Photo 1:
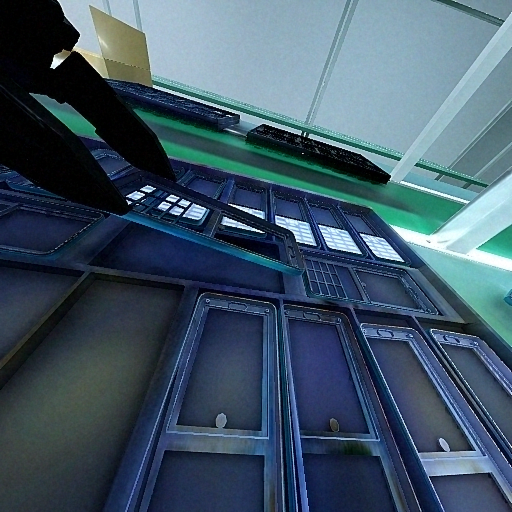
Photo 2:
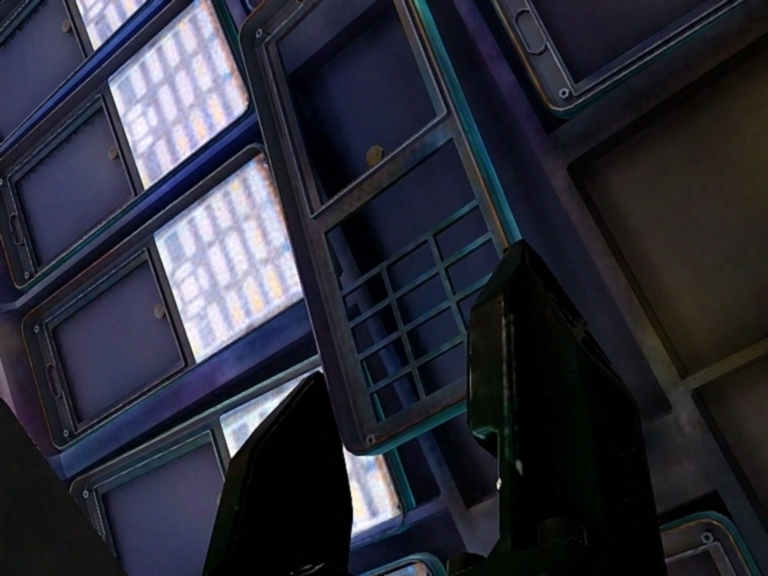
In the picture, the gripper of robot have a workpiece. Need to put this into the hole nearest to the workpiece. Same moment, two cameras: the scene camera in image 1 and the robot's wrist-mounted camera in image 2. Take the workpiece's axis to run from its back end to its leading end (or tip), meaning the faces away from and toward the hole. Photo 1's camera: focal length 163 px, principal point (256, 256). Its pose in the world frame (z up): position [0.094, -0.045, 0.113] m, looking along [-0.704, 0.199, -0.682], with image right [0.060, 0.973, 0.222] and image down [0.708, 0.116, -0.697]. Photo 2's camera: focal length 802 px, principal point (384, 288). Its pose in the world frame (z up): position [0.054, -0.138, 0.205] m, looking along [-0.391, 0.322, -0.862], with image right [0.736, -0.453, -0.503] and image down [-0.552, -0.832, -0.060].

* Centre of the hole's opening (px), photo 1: (203, 252)
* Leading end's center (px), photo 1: (217, 226)
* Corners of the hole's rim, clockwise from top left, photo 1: (84, 264), (134, 216), (279, 244), (285, 294)
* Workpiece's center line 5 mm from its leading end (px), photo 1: (219, 221)
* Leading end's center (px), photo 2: (380, 165)
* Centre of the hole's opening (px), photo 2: (445, 223)
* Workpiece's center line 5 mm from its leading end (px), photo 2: (366, 159)
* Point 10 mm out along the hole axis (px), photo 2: (428, 218)
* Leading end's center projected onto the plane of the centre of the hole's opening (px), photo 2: (437, 186)
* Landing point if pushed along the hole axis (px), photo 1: (215, 256)
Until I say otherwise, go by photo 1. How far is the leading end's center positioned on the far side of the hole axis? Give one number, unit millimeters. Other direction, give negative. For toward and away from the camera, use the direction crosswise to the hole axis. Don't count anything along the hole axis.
-4
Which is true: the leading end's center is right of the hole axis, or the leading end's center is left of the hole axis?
Right
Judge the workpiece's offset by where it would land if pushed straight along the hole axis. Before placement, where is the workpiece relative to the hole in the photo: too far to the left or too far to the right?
It's too far to the right.
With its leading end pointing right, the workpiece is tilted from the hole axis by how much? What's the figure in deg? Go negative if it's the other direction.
-11.7
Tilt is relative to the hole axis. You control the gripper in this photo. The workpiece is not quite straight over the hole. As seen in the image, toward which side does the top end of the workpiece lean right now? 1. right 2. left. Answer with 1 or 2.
1
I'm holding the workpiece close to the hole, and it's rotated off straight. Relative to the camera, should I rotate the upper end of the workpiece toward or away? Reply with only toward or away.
toward
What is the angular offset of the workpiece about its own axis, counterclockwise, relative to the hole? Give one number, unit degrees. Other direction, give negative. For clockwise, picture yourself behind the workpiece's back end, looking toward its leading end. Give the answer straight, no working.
-1.5
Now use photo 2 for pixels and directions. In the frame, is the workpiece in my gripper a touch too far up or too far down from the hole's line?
up
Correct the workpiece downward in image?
Yes
